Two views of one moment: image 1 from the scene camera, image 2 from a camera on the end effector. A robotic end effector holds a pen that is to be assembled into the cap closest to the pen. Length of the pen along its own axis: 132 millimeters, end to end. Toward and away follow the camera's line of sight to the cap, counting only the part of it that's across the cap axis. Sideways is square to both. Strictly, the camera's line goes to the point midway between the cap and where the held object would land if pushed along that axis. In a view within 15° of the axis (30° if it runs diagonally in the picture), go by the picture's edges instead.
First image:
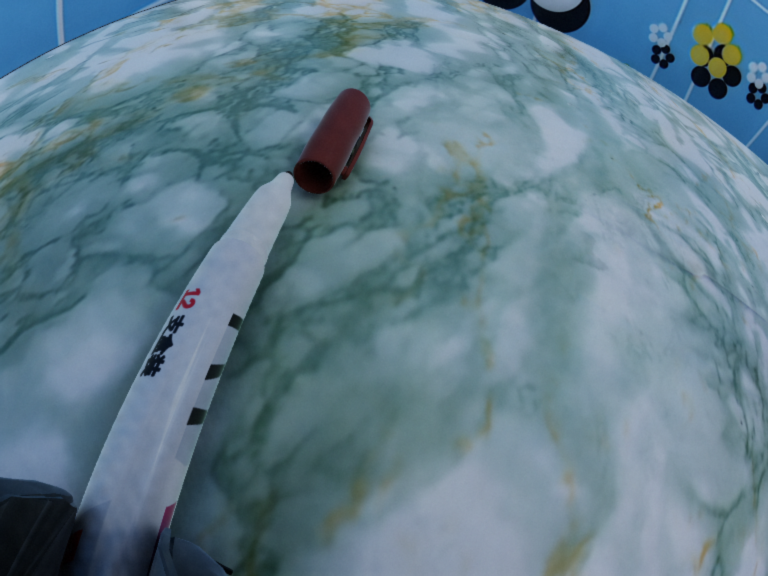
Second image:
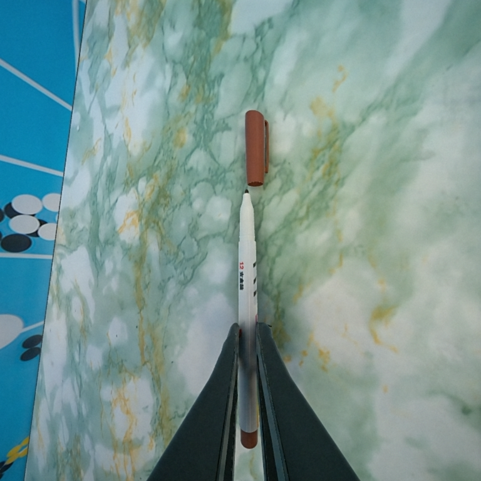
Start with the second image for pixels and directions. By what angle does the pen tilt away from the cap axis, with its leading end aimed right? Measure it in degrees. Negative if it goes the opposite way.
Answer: 0
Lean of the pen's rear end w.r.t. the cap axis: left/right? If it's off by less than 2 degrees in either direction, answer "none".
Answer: none
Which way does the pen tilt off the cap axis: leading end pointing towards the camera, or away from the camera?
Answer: away
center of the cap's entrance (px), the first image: (313,177)
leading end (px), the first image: (289,173)
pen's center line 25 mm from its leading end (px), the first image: (252,235)
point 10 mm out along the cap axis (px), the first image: (300,203)
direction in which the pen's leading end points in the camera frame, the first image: [0.08, -0.68, 0.73]
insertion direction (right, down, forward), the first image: [0.17, -0.78, 0.61]
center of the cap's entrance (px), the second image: (255,184)
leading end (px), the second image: (246,189)
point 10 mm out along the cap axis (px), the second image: (255,200)
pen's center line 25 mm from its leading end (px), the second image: (247,228)
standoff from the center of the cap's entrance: 3 mm
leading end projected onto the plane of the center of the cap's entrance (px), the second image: (246,184)
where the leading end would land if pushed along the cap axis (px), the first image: (294,165)
